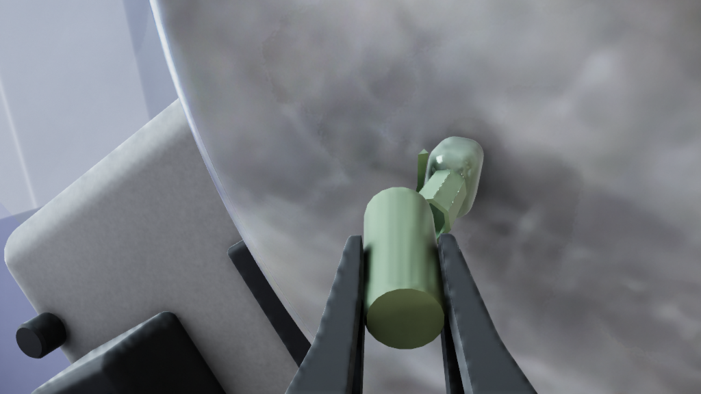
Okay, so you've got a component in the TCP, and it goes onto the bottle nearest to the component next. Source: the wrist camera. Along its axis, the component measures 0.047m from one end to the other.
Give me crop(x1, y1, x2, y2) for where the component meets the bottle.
crop(220, 120, 480, 380)
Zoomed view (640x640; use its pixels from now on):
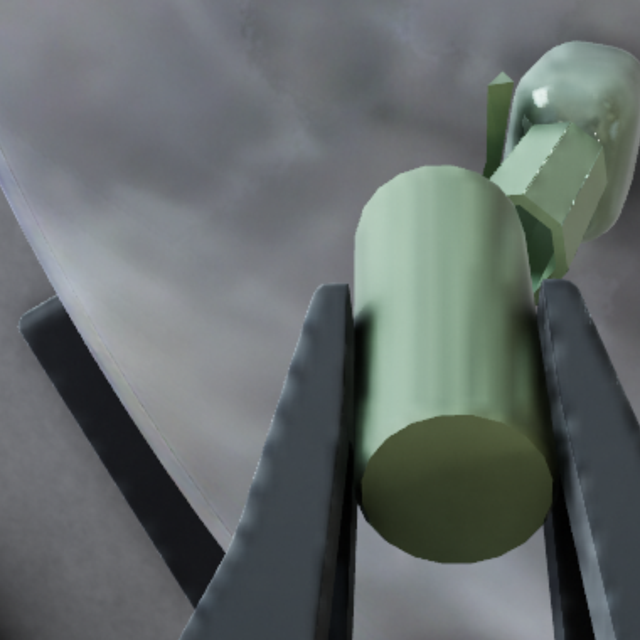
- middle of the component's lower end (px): (438, 239)
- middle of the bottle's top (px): (506, 252)
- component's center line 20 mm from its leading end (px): (445, 327)
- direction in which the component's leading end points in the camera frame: [0.05, -0.45, 0.89]
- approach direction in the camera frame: [0.32, -0.26, 0.91]
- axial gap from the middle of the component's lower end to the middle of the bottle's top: 7.5 mm
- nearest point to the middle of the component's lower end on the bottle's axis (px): (494, 271)
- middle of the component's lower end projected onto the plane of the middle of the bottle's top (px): (452, 221)

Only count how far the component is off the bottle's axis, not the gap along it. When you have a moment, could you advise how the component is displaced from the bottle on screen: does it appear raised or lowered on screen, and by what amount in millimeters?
Raised, 3.4 mm

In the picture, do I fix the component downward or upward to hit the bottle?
Fix it downward in the picture.

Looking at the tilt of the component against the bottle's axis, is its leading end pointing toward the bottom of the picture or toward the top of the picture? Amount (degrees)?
10° up

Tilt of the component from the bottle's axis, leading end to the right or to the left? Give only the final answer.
left

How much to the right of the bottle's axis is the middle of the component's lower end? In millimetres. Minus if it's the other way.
-7.1

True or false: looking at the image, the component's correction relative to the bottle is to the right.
True
